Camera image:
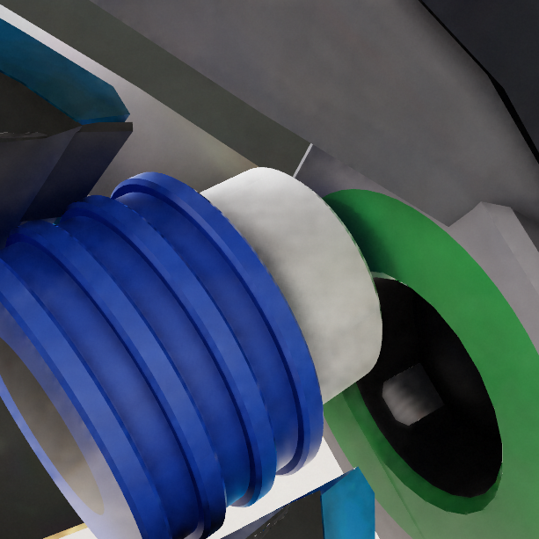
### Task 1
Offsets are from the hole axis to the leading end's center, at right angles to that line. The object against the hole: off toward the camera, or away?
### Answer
away
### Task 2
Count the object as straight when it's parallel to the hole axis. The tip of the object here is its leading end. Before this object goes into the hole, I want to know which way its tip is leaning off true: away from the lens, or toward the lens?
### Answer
Away from the lens
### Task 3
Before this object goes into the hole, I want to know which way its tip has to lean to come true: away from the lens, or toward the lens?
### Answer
Toward the lens
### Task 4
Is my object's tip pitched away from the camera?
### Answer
Yes.
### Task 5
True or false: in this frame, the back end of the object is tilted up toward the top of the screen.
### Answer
False
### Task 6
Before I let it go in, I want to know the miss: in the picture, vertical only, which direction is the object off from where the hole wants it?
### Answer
Up
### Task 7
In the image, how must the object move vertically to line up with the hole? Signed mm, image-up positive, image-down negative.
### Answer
-20.7 mm
